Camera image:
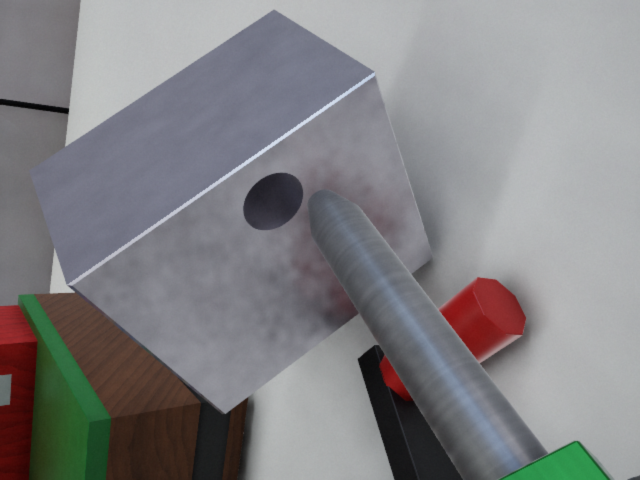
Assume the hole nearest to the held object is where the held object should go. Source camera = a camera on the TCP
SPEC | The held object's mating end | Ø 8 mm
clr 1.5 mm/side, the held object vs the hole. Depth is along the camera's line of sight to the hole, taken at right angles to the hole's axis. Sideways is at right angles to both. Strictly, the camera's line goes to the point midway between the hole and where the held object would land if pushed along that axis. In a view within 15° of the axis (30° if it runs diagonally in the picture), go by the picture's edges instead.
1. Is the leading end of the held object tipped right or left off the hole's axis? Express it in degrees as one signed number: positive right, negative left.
7.0
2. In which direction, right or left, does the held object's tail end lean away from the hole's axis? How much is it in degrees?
left, 7.0°
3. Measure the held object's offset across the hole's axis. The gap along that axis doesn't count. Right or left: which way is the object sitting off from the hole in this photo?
right
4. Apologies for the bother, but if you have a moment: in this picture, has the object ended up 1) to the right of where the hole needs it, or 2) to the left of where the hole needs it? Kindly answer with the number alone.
1
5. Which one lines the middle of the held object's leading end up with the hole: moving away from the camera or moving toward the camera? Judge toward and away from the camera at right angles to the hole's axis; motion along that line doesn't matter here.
away
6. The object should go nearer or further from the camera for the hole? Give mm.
Further, 3 mm.
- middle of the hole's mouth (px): [273, 202]
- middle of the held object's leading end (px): [320, 201]
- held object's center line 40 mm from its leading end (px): [478, 428]
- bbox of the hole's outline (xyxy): [243, 172, 303, 230]
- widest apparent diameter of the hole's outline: 67 px
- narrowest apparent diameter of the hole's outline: 50 px
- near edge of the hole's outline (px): [255, 183]
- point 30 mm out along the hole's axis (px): [377, 319]
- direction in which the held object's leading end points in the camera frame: [-0.39, -0.61, 0.69]
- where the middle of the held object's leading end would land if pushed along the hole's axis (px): [288, 168]
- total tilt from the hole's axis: 7.2°
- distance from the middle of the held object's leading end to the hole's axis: 6 mm
